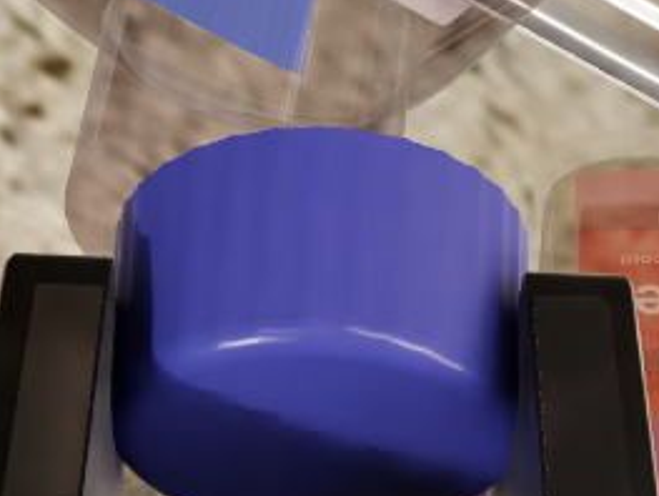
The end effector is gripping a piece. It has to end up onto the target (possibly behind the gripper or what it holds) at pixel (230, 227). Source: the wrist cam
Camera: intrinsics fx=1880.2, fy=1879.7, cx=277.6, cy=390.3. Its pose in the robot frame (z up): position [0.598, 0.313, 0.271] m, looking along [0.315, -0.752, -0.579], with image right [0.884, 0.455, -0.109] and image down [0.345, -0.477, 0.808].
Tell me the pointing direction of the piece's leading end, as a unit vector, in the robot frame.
[-0.11, 0.07, -0.99]

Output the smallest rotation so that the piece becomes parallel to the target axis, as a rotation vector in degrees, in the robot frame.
[-4, -6, 0]

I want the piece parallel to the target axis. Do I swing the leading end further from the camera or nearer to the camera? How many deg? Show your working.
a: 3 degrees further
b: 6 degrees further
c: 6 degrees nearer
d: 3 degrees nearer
If it were straight, the piece would be seen about 50° from end-on
It's seen about 56° from end-on
Its back end leans 56 - 50 = 6° further from the camera, so its leading end points nearer to the camera
Final answer: b

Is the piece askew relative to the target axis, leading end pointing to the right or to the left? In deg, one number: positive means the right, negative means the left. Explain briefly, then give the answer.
Leading end at (321, 252)
10 mm back along its center line: (316, 367)
If it were straight, that would be at (307, 358)
The difference has a component of 10.6 px to the right
At about 13.84 px/mm, that's 10.6 / 13.84 = 0.8 mm
Its back end leans asin(0.8 / 10) = 5° that way, so its leading end points to the left
Final answer: -5

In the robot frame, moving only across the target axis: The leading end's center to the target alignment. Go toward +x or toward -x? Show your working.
Move to the right ≈ -7.1 mm, along [0.93, 0.37, 0.00]
Move further from the camera ≈ 2.4 mm, along [0.37, -0.93, 0.00]
x: -7.1 × 0.93 + 2.4 × 0.37 = -5.7 mm
Final answer: -x

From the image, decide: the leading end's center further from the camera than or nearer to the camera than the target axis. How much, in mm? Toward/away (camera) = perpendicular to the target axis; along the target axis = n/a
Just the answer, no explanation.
nearer, 2.4 mm

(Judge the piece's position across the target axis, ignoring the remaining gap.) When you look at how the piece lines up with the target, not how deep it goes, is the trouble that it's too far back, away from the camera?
No

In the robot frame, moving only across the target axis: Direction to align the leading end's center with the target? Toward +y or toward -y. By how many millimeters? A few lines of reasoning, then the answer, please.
Move to the right ≈ -7.1 mm, along [0.93, 0.37, 0.00]
Move further from the camera ≈ 2.4 mm, along [0.37, -0.93, 0.00]
y: -7.1 × 0.37 + 2.4 × -0.93 = -4.9 mm
Final answer: -y, 4.9 mm

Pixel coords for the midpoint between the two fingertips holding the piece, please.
(317, 357)

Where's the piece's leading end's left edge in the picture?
(114, 235)

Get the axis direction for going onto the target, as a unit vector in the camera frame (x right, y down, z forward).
[0.11, -0.81, 0.58]

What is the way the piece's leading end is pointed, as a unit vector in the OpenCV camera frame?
[0.04, -0.87, 0.49]

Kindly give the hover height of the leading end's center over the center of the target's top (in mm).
3.1 mm

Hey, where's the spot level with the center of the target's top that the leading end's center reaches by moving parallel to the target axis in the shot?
(325, 220)
